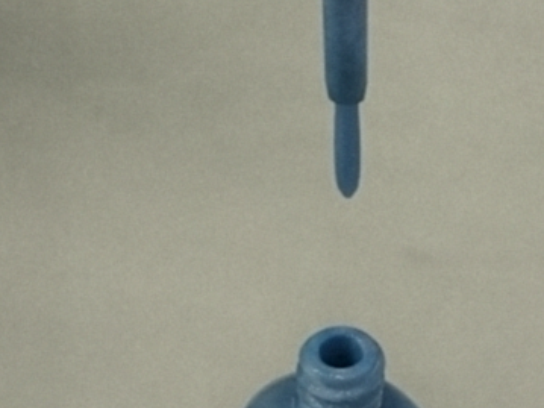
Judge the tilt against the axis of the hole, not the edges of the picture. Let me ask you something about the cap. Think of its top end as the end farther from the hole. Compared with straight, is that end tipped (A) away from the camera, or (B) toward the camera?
A

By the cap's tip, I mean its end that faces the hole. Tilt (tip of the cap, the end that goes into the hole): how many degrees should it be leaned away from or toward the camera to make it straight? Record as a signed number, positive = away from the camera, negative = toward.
3°

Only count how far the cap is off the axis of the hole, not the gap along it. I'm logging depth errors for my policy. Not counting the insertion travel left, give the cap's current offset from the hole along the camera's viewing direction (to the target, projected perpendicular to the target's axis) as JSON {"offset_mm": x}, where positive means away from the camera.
{"offset_mm": -1.8}

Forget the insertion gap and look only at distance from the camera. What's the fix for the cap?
Move it away from the camera.
